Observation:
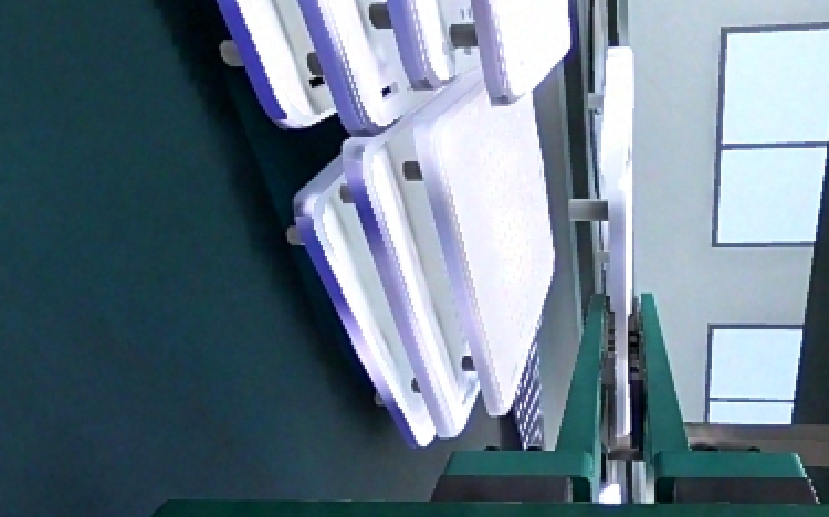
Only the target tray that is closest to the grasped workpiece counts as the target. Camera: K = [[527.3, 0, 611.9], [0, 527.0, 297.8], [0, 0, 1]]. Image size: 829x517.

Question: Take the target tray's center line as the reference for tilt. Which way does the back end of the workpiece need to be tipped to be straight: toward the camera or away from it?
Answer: The back end needs to be tipped toward the camera.
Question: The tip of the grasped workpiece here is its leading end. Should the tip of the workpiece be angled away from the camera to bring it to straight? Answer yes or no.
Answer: yes
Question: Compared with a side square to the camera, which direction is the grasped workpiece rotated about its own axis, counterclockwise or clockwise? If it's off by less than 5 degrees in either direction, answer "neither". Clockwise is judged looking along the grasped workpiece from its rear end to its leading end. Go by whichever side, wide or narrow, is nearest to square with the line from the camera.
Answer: counterclockwise
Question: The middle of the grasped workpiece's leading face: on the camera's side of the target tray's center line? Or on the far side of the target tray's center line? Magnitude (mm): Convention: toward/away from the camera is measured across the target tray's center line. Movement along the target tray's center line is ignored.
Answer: Unclear from this view: probably between 10.0 mm to the camera's side and 4.0 mm to the far side. I'd look again from closer, or from another side.
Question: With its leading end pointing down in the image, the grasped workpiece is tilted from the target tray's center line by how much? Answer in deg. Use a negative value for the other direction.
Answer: -1
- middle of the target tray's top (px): [517, 223]
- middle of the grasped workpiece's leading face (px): [586, 240]
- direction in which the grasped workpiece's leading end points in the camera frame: [-1.00, -0.01, 0.04]
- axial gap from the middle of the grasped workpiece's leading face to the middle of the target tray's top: 30.0 mm
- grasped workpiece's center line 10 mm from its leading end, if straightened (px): [611, 240]
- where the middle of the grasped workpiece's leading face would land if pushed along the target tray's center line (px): [513, 241]
